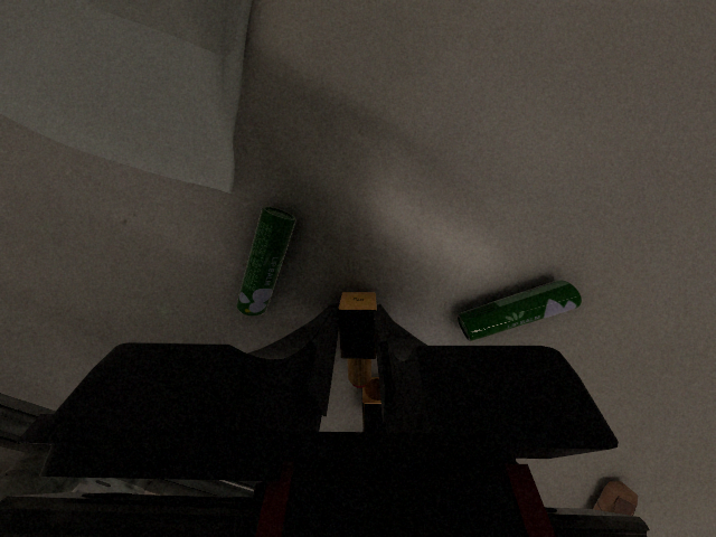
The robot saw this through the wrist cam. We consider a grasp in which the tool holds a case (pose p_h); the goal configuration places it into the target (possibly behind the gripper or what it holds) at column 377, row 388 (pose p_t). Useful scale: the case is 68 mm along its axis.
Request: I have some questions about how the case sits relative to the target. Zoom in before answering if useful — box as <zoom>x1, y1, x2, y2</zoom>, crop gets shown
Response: <zoom>280, 300, 410, 430</zoom>
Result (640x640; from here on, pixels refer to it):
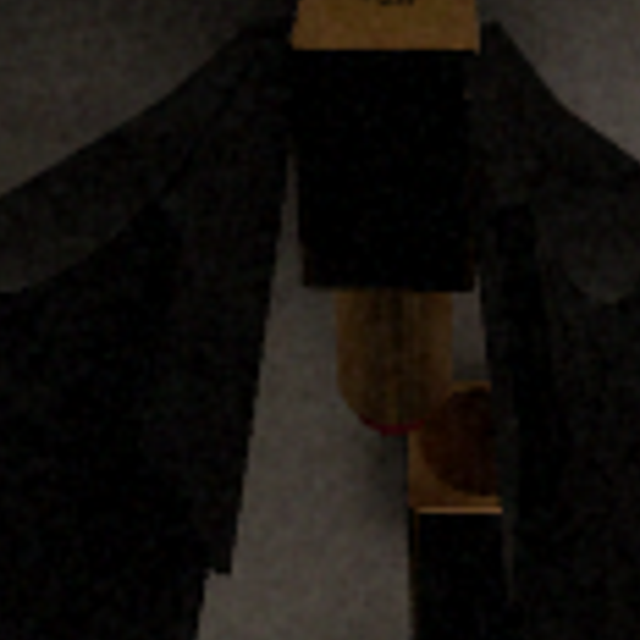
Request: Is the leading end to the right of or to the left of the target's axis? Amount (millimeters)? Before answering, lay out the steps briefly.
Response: Leading end at [394, 401], target at [481, 439]
Gap along the axis ≈ 9.8 mm
Pushed straight in, it lands at [396, 450]
Its miss has a component of 85.6 px to the left
Scale that way ≈ 6.5 px/mm
Offset = 85.6 / 6.5 = 13.2 mm
So: 13.2 mm left
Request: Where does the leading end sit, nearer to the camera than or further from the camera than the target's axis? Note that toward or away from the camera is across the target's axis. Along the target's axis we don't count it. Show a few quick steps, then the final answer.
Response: Leading end at [394, 401], target at [481, 439]
Gap along the axis ≈ 9.8 mm
Pushed straight in, it lands at [396, 450]
Its miss has a component of 12.8 px nearer to the camera
Scale that way ≈ 5.64 px/mm
Offset = 12.8 / 5.64 = 2.3 mm
So: Nearer
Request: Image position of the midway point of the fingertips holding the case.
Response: [388, 7]
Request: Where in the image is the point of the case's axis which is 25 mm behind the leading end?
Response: [392, 269]
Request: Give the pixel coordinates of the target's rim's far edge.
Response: [479, 388]
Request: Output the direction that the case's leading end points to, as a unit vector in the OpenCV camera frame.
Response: [0.02, 0.94, 0.35]
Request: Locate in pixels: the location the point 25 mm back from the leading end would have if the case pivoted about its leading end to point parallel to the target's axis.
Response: [391, 267]
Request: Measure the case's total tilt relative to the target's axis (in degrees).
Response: 1
